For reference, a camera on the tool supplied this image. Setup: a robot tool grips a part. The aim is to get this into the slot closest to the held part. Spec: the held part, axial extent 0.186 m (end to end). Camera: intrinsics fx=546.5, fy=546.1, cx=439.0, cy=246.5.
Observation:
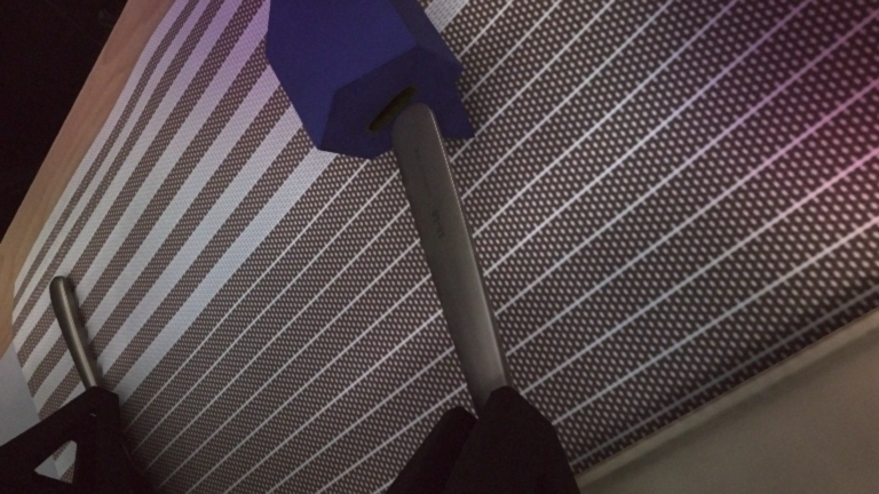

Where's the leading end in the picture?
(407,109)
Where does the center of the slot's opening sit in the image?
(391,109)
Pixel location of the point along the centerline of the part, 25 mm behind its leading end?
(433,193)
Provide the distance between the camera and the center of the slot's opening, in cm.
14.8 cm
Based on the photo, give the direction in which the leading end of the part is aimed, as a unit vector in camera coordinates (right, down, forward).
[-0.26, -0.86, 0.44]
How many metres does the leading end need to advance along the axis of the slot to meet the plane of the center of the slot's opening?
0.007 m
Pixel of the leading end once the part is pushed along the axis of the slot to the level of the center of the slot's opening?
(393,87)
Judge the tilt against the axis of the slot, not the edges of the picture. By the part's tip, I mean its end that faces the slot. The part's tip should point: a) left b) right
a
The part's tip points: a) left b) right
b
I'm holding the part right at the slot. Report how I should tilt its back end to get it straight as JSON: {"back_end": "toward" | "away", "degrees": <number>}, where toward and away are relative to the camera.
{"back_end": "away", "degrees": 11}
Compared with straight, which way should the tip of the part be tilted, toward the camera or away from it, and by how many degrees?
Toward the camera, 11°
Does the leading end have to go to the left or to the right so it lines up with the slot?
Left
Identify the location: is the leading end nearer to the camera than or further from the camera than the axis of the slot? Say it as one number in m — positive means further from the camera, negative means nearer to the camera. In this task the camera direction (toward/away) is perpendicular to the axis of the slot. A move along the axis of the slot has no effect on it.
-0.008
